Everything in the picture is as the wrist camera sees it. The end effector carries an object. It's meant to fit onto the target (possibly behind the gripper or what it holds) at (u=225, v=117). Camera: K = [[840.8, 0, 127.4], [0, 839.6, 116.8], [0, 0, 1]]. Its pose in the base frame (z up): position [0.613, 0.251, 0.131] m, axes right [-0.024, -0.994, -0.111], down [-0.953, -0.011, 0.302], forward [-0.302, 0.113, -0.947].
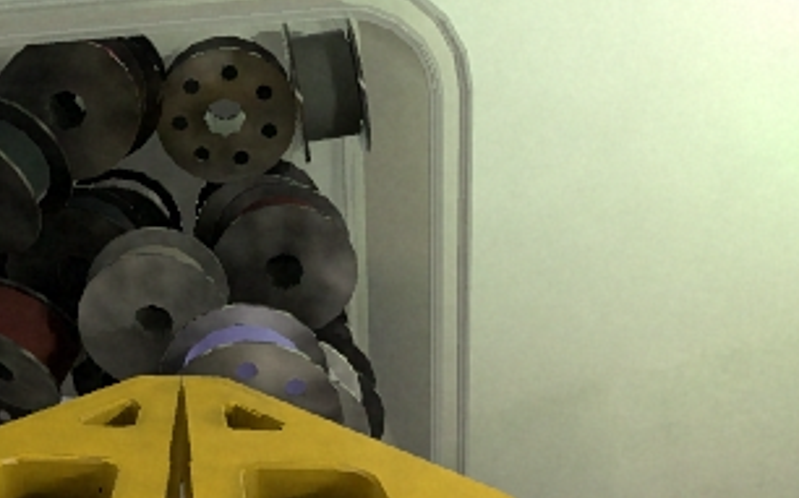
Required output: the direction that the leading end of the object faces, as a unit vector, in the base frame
[-0.02, 0.07, -1.00]

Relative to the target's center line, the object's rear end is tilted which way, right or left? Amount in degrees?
right, 4°

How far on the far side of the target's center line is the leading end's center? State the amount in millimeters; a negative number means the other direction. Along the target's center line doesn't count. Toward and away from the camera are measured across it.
+25

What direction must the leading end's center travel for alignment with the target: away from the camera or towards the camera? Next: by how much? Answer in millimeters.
towards, 25 mm

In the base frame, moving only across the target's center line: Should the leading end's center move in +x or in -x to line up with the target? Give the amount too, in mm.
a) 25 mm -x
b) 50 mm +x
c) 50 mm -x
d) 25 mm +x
d

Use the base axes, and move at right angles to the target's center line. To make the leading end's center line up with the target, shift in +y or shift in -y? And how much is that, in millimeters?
+y, 3 mm

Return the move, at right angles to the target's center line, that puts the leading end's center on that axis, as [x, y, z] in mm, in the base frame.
[24.9, 2.6, 0.0]
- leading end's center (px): (243, 378)
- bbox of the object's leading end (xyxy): [160, 304, 328, 449]
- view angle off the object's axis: 34°
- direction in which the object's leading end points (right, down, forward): [0.04, -0.29, 0.96]
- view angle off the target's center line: 18°
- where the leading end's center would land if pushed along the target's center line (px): (240, 269)
